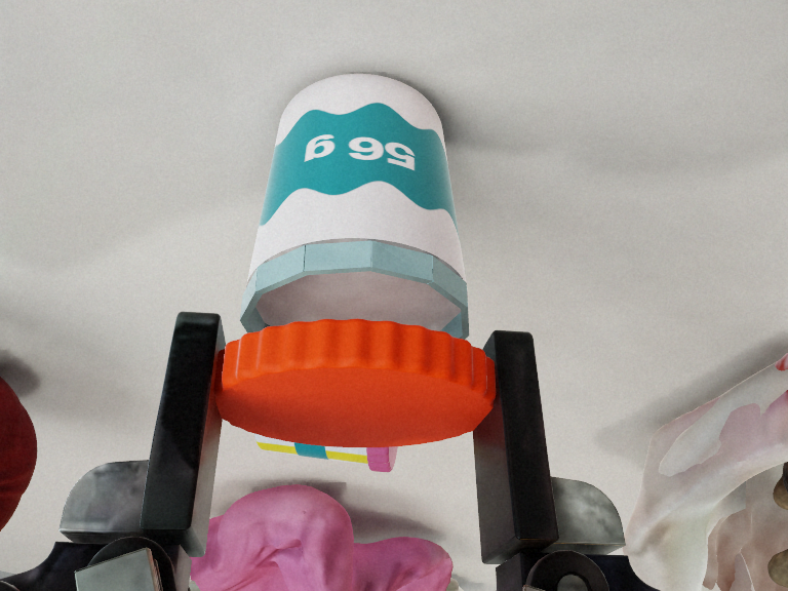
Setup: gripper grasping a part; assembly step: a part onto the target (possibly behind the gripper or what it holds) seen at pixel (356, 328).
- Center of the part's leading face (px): (355, 373)
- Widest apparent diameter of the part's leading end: 284 px
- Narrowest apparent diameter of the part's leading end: 96 px
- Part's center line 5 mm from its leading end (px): (354, 399)
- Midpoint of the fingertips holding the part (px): (358, 330)
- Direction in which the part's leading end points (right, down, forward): [0.01, -0.90, 0.43]
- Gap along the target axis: 12.1 mm
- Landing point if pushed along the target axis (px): (357, 316)

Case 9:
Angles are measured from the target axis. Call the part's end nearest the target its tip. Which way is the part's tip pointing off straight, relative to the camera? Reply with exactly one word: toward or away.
toward

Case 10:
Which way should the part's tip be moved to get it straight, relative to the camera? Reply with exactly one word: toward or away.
away

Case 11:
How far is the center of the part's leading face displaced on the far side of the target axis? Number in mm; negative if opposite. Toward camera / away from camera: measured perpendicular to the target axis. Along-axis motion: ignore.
-5.3

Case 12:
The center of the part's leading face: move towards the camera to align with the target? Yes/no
No

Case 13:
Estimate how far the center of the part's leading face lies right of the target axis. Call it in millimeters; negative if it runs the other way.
0.0

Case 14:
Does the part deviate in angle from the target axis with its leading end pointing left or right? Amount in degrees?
0 deg

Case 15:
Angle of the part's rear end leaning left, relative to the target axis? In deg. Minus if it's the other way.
0
